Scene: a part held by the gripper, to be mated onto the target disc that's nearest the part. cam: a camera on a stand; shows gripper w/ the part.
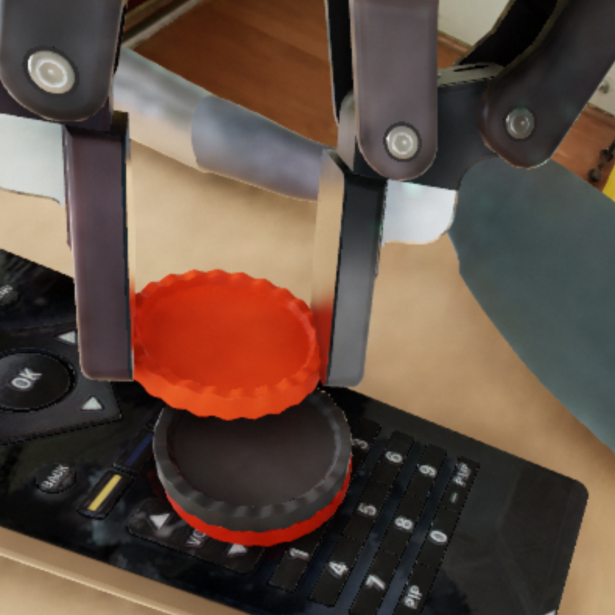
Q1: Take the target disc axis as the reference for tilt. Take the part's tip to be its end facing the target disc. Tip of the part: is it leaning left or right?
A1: Left.

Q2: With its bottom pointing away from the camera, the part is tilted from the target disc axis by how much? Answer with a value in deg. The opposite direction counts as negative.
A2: -5

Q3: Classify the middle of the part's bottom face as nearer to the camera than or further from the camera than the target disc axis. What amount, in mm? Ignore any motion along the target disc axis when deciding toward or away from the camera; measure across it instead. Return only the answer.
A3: 15.1 mm further

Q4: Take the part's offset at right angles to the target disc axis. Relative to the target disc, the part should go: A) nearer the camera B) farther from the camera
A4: A
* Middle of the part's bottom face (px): (228, 354)
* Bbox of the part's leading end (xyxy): [123, 293, 322, 421]
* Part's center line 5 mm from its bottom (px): (229, 334)
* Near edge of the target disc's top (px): (259, 517)
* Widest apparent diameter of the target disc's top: 200 px
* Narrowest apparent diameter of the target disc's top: 149 px
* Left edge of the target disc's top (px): (151, 437)
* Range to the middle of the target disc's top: 14.8 cm
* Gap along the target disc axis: 4.9 mm
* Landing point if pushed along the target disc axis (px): (228, 371)
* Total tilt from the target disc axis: 6°
